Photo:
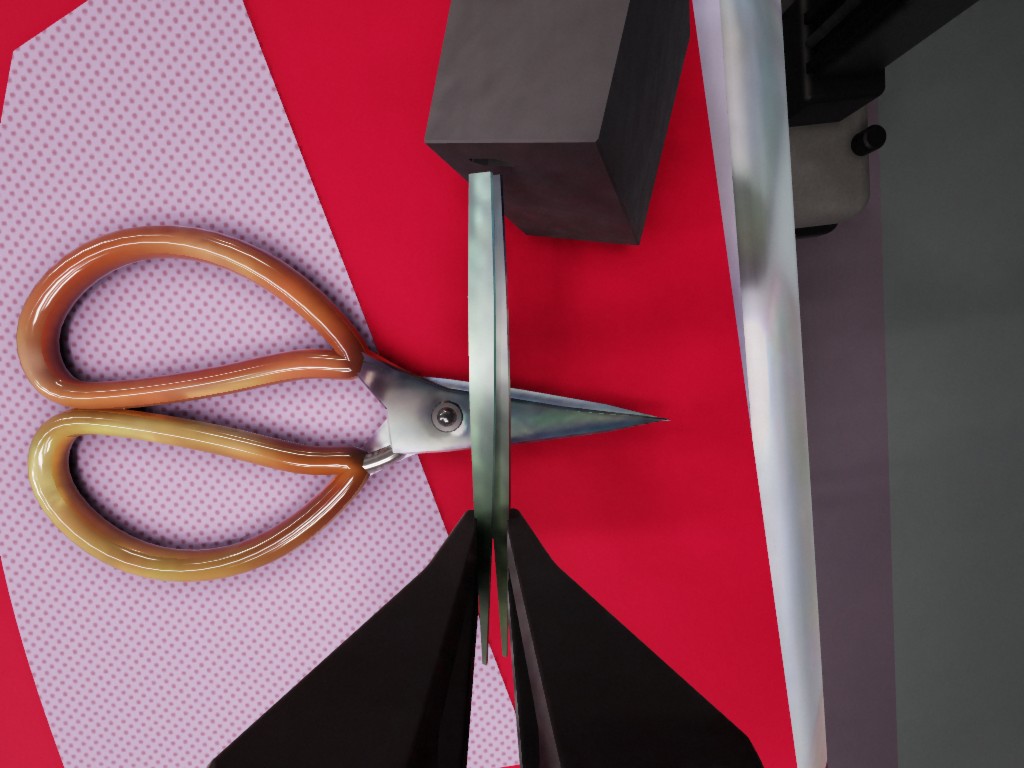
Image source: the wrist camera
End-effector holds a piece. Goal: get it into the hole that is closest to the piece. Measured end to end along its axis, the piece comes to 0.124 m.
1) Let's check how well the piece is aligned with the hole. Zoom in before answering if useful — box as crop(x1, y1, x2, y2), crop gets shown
crop(360, 90, 640, 370)
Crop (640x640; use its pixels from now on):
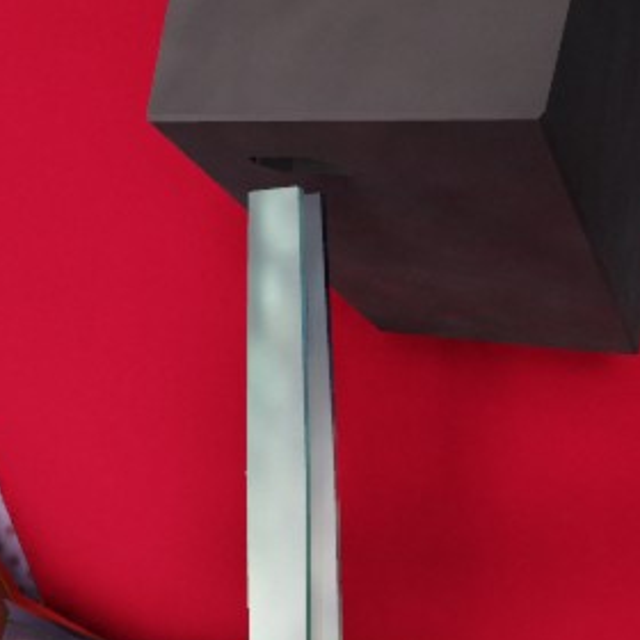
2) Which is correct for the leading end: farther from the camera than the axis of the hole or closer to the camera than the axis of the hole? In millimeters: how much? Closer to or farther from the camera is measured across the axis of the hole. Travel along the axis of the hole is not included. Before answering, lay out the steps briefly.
Leading end at [286, 190], hole at [299, 165]
Gap along the axis ≈ 6.0 mm
Pushed straight in, it lands at [300, 121]
Its miss has a component of 43.2 px closer to the camera
Scale that way ≈ 4.8 px/mm
Offset = 43.2 / 4.8 = 9.0 mm
So: closer, 9.0 mm
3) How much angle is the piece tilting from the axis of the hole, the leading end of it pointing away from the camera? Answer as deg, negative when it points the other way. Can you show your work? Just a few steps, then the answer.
If it were straight, the piece would be seen about 69° from end-on
It's seen about 77° from end-on
Its rear end leans 77 - 69 = 8° farther from the camera, so its leading end points closer to the camera
So: -8
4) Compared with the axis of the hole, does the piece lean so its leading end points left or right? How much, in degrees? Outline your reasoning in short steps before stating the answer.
Leading end at [286, 190]
30 mm back along its center line: [293, 529]
If it were straight, that would be at [217, 522]
The difference has a component of 76.9 px right
At about 10.7 px/mm, that's 76.9 / 10.7 = 7.2 mm
Its rear end leans asin(7.2 / 30) = 14° that way, so its leading end points left
So: left, 14°
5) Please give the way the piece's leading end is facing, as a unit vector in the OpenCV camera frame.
[-0.01, -0.97, -0.24]
